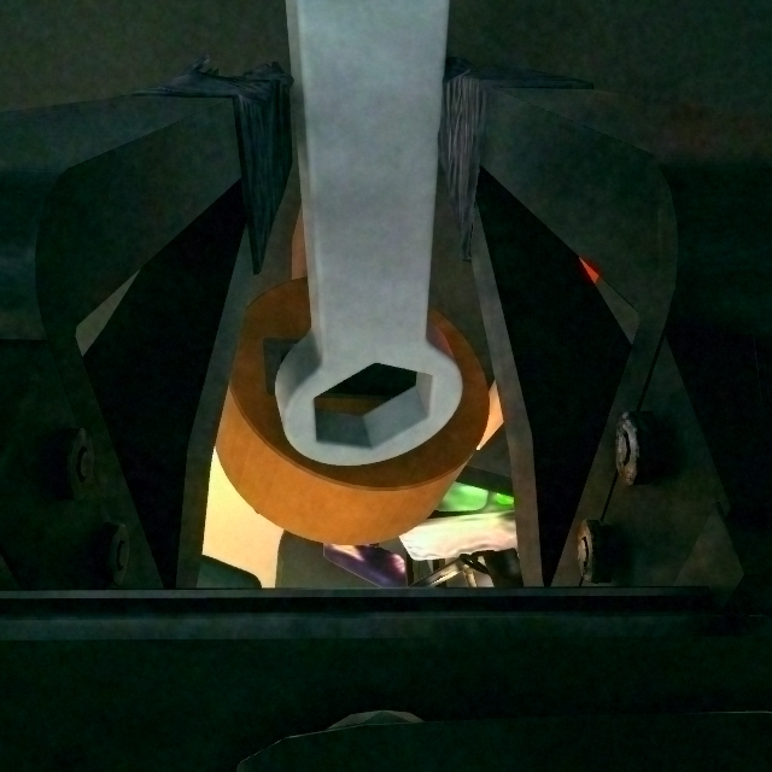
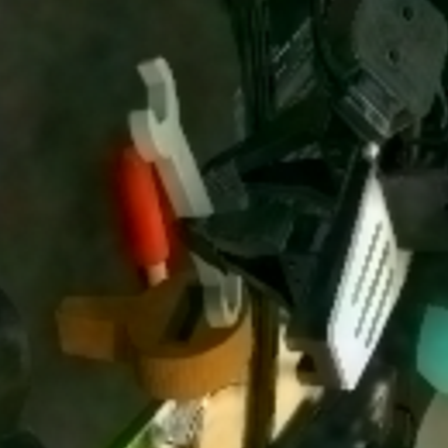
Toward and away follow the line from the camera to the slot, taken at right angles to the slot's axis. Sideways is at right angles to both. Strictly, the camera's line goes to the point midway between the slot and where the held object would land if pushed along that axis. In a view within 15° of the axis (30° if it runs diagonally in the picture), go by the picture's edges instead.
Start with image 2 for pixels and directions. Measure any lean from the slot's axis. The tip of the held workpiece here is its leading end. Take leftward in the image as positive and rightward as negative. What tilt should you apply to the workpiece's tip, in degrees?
10°
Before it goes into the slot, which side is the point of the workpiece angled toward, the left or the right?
It's angled toward the right.
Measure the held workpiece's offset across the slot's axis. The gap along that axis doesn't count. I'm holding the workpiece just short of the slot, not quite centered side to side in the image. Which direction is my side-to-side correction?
Leftward.
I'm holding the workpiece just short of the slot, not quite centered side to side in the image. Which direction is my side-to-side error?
Rightward.
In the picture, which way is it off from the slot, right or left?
right
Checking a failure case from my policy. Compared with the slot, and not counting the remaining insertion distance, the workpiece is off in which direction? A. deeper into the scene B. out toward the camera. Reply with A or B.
B
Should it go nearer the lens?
No
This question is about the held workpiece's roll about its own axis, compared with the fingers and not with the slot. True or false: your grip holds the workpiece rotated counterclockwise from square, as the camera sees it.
True
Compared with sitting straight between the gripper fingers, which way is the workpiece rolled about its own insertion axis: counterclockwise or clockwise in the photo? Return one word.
counterclockwise
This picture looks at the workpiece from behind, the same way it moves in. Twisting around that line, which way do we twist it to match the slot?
Clockwise.
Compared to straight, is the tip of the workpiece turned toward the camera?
No
